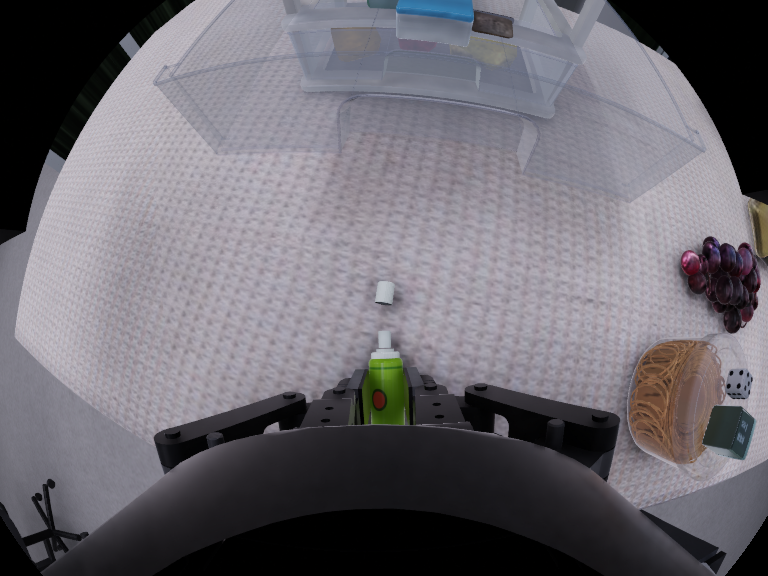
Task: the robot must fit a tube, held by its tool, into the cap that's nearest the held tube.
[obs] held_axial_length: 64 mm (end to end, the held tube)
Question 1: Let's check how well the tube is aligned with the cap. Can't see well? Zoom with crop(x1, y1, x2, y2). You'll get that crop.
crop(320, 290, 430, 400)
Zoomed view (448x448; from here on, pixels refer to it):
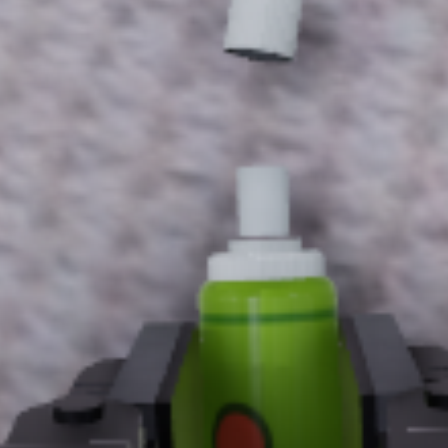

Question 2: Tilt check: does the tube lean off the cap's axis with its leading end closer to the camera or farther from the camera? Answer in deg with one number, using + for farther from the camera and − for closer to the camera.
-1

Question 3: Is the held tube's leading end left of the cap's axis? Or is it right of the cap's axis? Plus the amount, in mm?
right, 2.6 mm

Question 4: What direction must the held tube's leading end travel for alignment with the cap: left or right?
left

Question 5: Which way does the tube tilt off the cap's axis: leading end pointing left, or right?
left

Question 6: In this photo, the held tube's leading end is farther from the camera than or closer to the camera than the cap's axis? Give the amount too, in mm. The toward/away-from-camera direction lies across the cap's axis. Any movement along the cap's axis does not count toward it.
Unclear from this view: somewhere between 5.0 mm closer and 10.0 mm farther. I'd look again from closer, or from another side.

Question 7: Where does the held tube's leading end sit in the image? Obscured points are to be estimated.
[262, 167]

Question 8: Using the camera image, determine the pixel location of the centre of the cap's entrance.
[258, 55]

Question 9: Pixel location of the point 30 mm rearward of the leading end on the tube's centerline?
[272, 399]

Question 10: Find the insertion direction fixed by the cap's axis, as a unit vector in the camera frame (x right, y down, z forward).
[0.14, -0.97, 0.21]

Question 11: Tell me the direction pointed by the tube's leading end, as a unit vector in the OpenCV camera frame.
[-0.04, -0.98, 0.19]

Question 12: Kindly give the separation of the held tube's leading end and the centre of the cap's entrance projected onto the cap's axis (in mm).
14.4 mm

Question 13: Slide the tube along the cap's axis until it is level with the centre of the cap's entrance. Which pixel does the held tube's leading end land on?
[278, 57]
